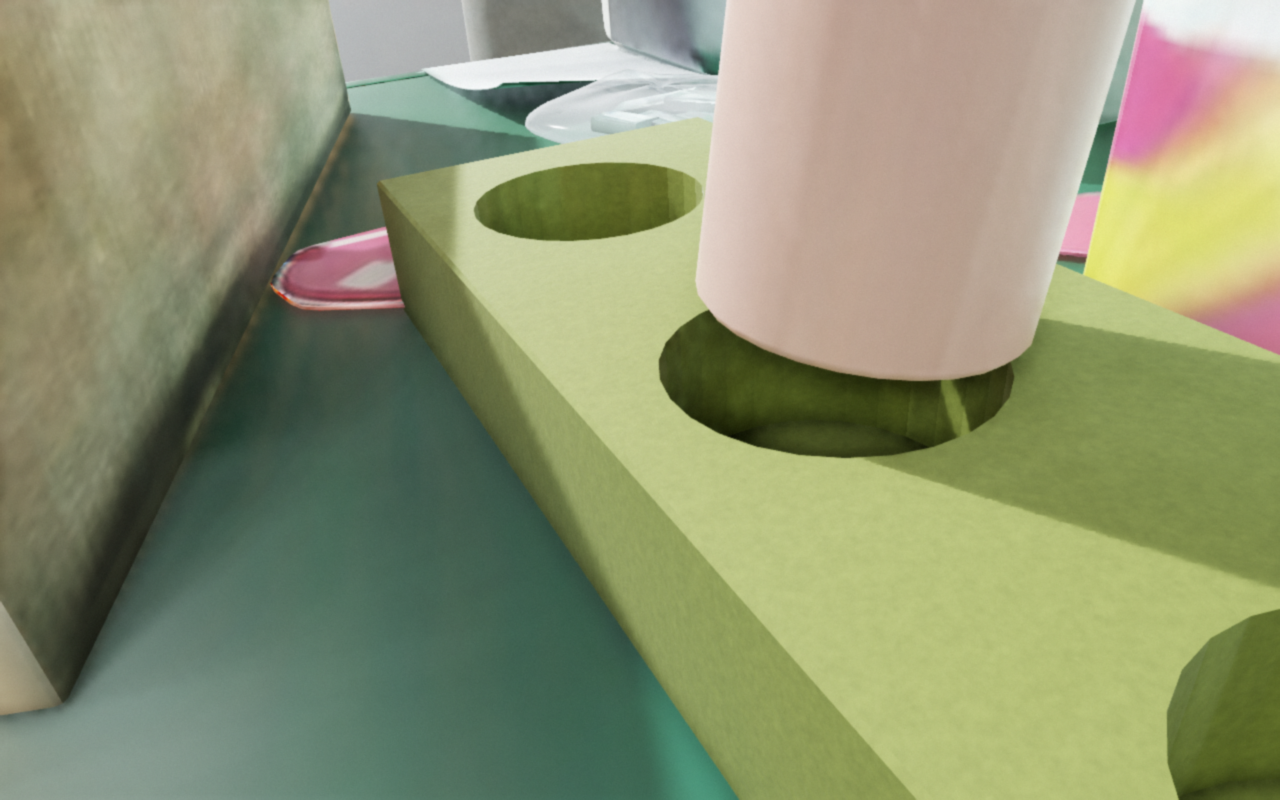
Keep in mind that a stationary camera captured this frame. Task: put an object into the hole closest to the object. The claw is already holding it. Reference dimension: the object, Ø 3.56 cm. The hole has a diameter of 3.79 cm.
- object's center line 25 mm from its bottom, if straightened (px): [873, 71]
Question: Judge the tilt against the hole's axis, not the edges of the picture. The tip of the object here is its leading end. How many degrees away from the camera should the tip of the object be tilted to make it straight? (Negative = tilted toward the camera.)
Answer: 4°
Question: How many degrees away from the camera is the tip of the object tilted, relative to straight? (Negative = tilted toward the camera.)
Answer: -4°
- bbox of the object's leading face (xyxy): [696, 253, 1029, 386]
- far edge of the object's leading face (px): [857, 256]
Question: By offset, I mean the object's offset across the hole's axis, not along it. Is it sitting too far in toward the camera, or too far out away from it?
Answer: Too far out away from it
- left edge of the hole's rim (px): [661, 351]
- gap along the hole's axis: 5.3 mm
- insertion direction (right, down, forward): [0.06, 0.85, 0.52]
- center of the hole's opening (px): [830, 359]
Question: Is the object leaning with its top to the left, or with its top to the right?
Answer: Top to the right
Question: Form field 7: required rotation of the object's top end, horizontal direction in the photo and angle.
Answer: Left, 7°
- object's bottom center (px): [858, 309]
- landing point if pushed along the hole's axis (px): [855, 352]
